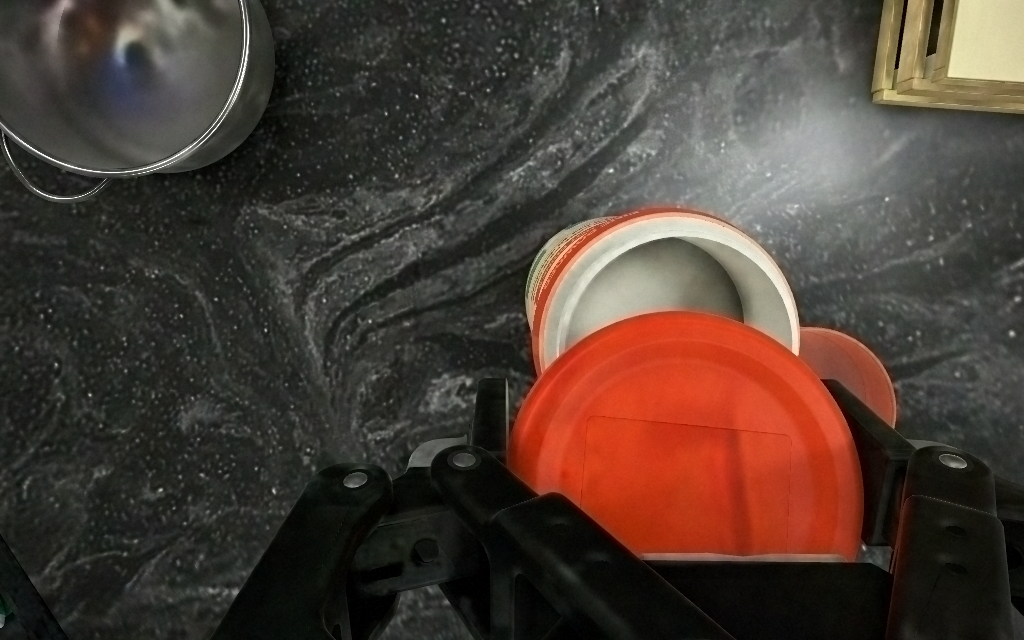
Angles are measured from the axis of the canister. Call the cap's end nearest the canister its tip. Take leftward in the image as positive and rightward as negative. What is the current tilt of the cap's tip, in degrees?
-1.6°

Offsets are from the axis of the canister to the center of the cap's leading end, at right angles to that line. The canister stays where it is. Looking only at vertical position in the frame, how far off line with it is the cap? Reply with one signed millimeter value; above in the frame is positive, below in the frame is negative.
-23 mm

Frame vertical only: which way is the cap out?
Toward the bottom

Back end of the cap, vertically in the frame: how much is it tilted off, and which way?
14.9°, up

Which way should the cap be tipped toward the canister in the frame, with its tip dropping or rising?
rising

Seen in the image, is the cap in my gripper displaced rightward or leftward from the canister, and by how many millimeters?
Leftward, 10 mm
